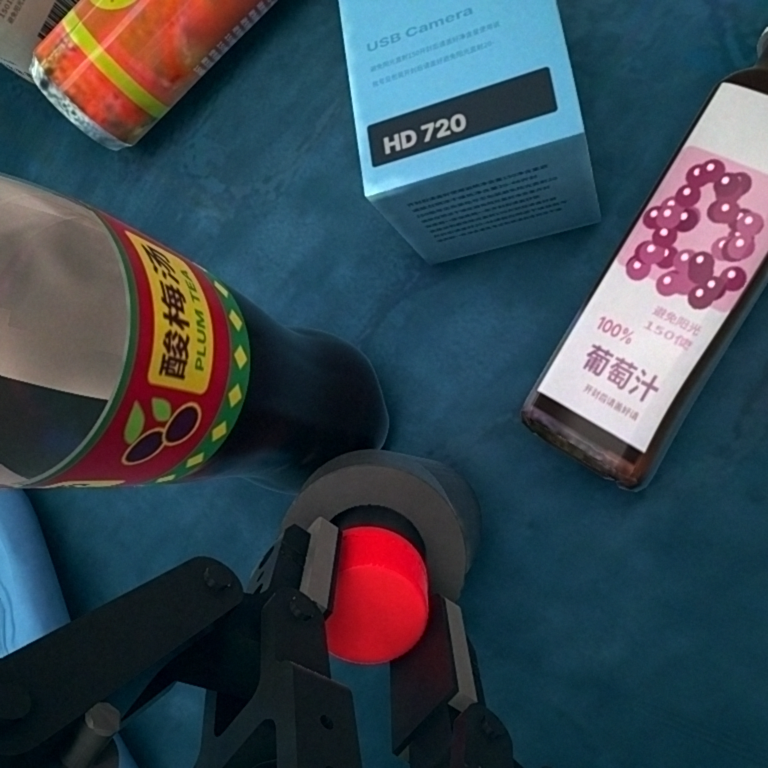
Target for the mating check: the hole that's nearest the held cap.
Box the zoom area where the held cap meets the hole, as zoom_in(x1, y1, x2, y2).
zoom_in(260, 460, 490, 690)
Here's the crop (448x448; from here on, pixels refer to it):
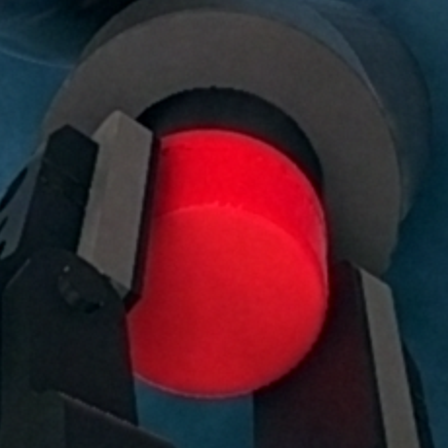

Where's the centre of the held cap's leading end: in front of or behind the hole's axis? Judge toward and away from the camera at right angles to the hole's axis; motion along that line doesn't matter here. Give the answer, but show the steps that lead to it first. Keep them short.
Leading end at (210, 230), hole at (215, 195)
Gap along the axis ≈ 10.9 mm
Pushed straight in, it lands at (212, 207)
Its miss has a component of 11.7 px away from the viewer
Scale that way ≈ 6.85 px/mm
Offset = 11.7 / 6.85 = 1.7 mm
Answer: behind

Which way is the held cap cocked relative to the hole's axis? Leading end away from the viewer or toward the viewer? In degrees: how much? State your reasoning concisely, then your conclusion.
If it were straight, the held cap would be seen about 17° from end-on
It's seen about 33° from end-on
Its back end leans 33 - 17 = 16° away from the viewer, so its leading end points toward the viewer
Answer: toward, 16°

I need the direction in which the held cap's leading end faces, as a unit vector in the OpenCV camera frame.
[0.02, -0.31, 0.95]

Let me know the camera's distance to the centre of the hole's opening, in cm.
21.0 cm

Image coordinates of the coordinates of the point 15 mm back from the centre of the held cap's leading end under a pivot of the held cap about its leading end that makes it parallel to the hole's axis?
(209, 266)

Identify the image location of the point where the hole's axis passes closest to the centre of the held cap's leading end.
(214, 218)
